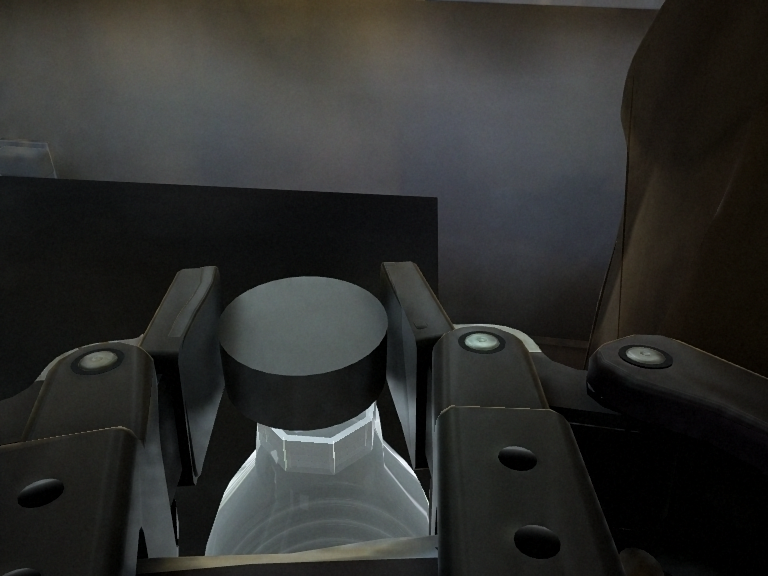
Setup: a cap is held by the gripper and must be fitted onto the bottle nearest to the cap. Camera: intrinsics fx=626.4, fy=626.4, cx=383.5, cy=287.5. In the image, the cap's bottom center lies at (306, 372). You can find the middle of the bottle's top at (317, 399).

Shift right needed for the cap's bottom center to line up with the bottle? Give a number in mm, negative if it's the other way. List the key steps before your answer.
Bottom at (306, 372), bottle at (317, 399)
Gap along the axis ≈ 11.0 mm
Pushed straight on, it lands at (309, 415)
Its miss has a component of 9.3 px left
Scale that way ≈ 5.07 px/mm
Offset = 9.3 / 5.07 = 1.8 mm
Final answer: 1.8
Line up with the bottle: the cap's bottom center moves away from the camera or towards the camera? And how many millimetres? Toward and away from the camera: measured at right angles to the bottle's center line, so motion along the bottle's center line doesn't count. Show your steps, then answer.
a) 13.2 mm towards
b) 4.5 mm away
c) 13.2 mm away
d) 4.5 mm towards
Bottom at (306, 372), bottle at (317, 399)
Gap along the axis ≈ 11.0 mm
Pushed straight on, it lands at (309, 415)
Its miss has a component of 15.9 px towards the camera
Scale that way ≈ 3.56 px/mm
Offset = 15.9 / 3.56 = 4.5 mm
Final answer: b
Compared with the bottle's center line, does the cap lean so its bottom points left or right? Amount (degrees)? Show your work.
Bottom at (306, 372)
10 mm back along its center line: (304, 329)
If it were straight, that would be at (304, 330)
The difference has a component of 0.1 px right
At about 5.69 px/mm, that's 0.1 / 5.69 = 0.0 mm
Its tail end leans asin(0.0 / 10) = 0° that way
Final answer: 0°
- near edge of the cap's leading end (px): (309, 430)
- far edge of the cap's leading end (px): (304, 326)
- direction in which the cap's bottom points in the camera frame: [-0.02, 0.84, 0.54]
